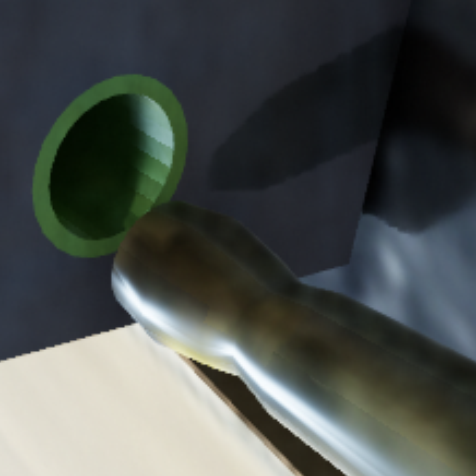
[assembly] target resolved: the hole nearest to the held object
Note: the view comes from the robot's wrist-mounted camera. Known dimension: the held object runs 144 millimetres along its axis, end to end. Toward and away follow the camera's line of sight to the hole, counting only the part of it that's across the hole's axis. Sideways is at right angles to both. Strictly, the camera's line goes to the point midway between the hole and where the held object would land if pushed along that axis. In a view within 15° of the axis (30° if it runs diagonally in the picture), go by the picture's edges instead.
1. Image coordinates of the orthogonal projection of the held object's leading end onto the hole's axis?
[146, 188]
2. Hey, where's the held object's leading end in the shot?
[140, 244]
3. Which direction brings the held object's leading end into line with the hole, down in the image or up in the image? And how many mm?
3.8 mm up
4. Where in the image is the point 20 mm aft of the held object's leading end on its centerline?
[333, 372]
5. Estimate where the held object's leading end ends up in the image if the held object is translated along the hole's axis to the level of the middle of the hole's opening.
[108, 222]
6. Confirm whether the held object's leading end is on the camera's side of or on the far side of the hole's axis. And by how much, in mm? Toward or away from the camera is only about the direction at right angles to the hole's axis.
2.9 mm to the far side
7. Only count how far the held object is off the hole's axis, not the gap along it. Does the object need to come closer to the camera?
Yes.
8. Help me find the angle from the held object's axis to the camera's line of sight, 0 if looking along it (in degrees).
53
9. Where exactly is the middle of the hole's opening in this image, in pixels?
[113, 168]
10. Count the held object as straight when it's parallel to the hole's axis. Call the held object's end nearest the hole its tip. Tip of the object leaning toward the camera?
Yes
